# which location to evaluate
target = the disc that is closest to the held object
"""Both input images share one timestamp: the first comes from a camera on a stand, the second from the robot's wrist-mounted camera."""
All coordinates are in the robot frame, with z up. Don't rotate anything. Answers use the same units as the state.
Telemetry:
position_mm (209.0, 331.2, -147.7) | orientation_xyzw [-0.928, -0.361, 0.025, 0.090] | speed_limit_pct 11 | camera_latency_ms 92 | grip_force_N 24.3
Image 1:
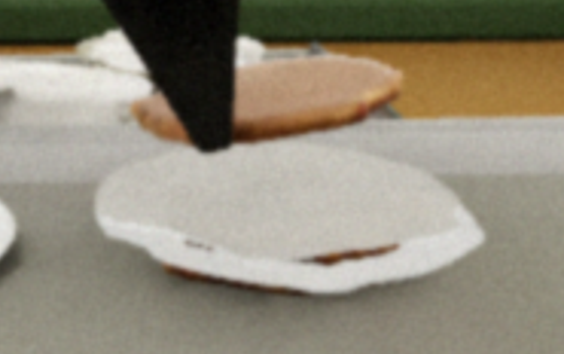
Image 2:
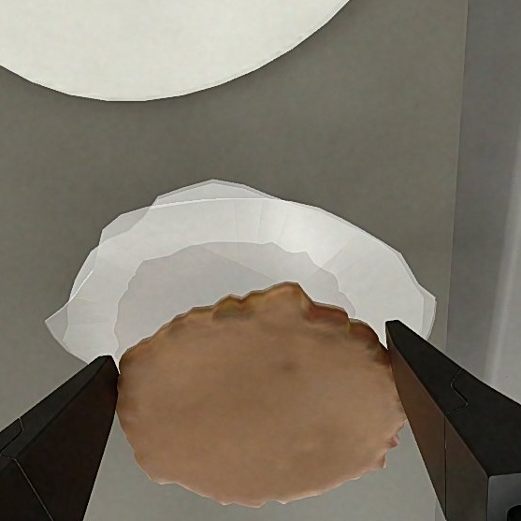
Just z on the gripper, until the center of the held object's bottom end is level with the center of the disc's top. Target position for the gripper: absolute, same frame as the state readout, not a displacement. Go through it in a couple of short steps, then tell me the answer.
Now at (209.0, 331.2, -147.7)
Move by (0.0, 0.0, -28.8)
x: 209.0 + 0.0 = 209.0
y: 331.2 + 0.0 = 331.2
z: -147.7 - 28.8 = -176.5
=> (209.0, 331.2, -176.5)

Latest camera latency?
92 ms
